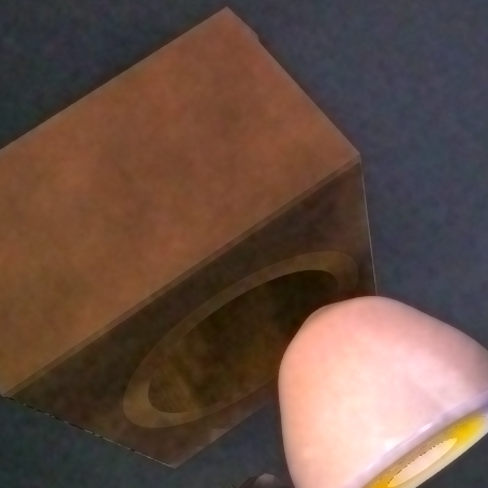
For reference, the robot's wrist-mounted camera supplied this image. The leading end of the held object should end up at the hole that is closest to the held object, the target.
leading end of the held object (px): [317, 313]
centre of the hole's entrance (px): [248, 345]
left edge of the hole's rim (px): [157, 410]
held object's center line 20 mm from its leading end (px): [380, 404]
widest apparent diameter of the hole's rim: 223 px
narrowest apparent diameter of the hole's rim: 82 px
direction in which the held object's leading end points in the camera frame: [-0.51, -0.73, 0.46]
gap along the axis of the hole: 3 mm
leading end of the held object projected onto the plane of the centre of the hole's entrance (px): [307, 300]
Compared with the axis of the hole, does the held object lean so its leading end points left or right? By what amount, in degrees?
2° right
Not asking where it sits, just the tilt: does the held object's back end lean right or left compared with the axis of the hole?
left
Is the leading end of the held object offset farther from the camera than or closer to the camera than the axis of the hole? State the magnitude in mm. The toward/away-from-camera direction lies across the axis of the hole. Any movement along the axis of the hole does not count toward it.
1 mm closer
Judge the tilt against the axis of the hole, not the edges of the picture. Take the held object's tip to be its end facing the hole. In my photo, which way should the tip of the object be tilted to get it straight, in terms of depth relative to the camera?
Toward the camera
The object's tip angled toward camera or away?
away
